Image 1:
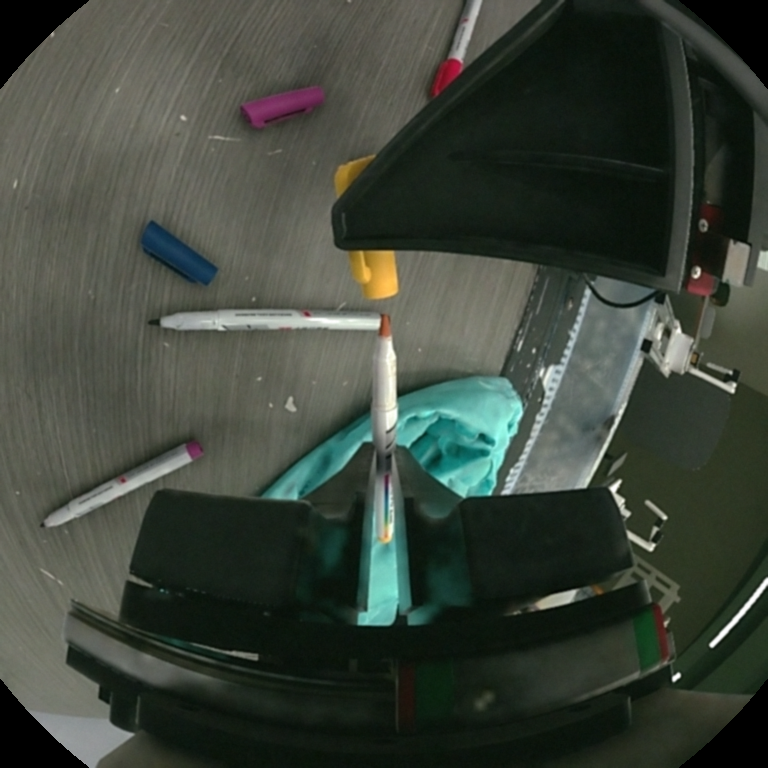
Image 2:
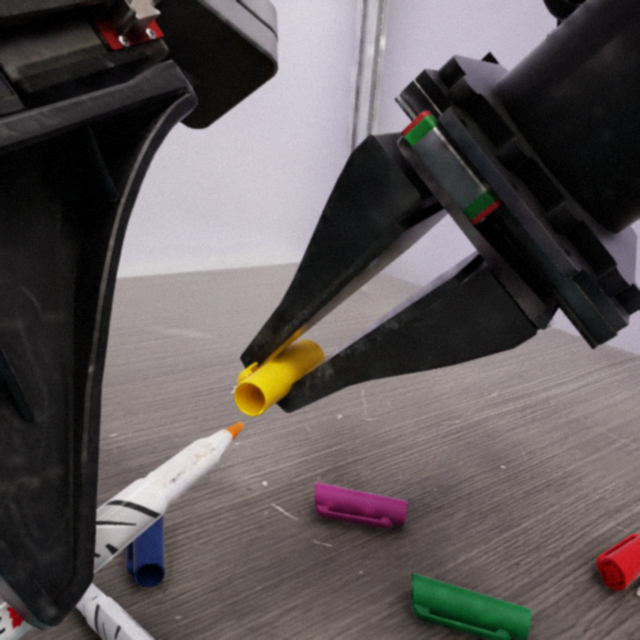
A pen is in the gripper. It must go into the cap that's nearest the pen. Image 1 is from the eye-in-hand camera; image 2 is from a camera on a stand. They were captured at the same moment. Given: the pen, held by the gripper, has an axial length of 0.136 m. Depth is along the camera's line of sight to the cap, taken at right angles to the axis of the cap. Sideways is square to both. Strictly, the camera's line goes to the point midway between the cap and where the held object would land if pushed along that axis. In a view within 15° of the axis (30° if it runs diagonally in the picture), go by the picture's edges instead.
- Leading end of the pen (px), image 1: (384, 314)
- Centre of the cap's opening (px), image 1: (380, 293)
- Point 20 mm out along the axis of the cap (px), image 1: (389, 351)
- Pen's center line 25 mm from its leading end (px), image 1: (384, 378)
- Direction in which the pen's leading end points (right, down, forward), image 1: [0.00, -0.83, -0.56]
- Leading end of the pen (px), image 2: (242, 424)
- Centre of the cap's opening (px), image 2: (250, 399)
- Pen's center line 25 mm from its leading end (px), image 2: (182, 471)
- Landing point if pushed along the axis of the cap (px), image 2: (256, 412)
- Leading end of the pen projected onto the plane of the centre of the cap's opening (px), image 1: (380, 289)

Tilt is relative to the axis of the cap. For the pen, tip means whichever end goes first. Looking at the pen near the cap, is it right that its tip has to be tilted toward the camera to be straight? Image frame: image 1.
No

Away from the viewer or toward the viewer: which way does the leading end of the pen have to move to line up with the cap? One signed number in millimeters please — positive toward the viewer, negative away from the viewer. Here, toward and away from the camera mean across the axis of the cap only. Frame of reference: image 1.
4.2

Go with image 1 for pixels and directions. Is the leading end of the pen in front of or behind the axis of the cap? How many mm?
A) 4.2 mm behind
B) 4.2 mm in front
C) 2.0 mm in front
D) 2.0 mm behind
A

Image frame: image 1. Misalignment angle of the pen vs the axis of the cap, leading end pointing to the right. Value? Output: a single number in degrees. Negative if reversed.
8
